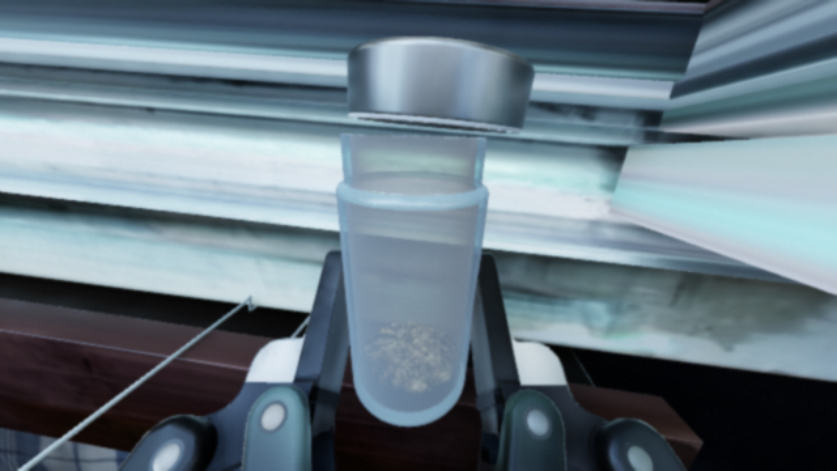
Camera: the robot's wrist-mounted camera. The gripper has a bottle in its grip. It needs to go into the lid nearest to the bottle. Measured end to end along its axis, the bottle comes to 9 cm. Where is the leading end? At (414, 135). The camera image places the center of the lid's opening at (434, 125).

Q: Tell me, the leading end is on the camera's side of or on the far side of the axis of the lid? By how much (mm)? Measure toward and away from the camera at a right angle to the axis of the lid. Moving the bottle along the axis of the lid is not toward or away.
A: Hard to tell from this view: probably between 12.0 mm to the camera's side and 17.0 mm to the far side. I'd look again from closer, or from another side.

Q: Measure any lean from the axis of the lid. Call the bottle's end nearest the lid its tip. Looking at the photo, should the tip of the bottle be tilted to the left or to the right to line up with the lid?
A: To the right.

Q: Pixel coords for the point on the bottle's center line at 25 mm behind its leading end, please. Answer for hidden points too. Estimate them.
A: (412, 223)

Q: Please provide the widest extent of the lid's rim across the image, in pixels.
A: 159

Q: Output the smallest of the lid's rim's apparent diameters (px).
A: 6

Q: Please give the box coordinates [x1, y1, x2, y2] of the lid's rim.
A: [355, 117, 513, 132]

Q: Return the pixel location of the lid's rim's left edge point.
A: (357, 118)

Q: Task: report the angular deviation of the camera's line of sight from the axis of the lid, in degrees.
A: 88

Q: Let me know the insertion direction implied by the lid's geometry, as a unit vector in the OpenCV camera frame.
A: [0.08, -0.93, -0.37]

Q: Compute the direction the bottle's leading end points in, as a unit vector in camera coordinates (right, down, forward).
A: [0.02, -0.93, -0.36]

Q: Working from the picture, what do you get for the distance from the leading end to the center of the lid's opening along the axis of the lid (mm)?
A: 2.9

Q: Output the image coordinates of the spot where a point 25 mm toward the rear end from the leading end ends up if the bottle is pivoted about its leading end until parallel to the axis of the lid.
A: (407, 223)

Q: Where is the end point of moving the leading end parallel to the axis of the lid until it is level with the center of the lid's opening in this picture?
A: (414, 123)

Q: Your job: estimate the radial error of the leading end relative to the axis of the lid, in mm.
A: 5.2
